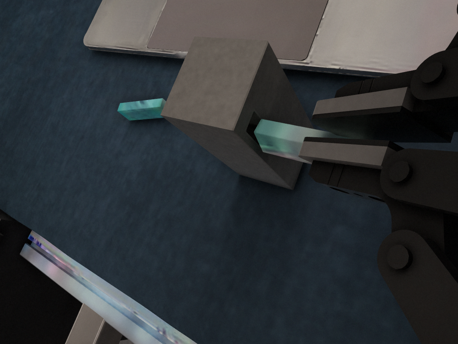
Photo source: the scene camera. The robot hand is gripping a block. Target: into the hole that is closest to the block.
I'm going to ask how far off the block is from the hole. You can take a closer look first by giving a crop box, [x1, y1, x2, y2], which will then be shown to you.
[220, 80, 320, 180]
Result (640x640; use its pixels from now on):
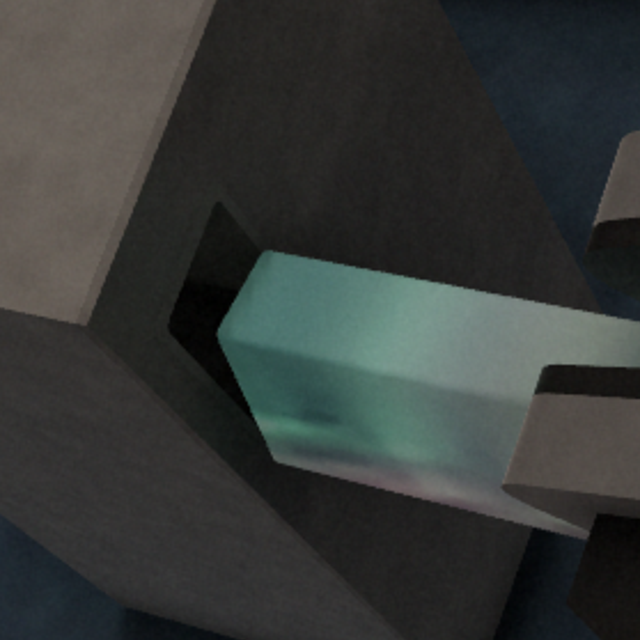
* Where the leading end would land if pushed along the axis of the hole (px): (256, 355)
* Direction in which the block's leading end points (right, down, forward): [-0.81, -0.25, 0.53]
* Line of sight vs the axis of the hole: 62°
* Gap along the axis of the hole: 1 mm
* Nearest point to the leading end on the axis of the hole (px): (249, 319)
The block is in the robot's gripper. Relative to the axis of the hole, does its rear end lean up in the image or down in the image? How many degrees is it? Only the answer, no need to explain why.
0°
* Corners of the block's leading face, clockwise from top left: (262, 245), (318, 380), (272, 464), (211, 333)
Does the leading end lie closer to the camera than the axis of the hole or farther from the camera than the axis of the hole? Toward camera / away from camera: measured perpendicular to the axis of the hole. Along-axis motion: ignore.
Farther
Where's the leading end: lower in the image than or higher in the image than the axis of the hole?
Lower
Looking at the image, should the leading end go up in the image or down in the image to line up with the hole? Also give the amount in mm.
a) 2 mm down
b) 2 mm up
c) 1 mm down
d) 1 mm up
b
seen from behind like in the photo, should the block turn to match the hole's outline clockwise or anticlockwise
anticlockwise
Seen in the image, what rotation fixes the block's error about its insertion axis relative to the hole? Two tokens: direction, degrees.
anticlockwise 14
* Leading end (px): (267, 358)
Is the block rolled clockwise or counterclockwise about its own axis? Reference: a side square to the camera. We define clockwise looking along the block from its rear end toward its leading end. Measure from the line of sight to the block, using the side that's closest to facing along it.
Clockwise
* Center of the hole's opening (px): (238, 316)
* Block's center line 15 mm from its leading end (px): (472, 403)
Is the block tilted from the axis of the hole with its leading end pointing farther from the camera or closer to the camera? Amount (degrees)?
Farther, 2°
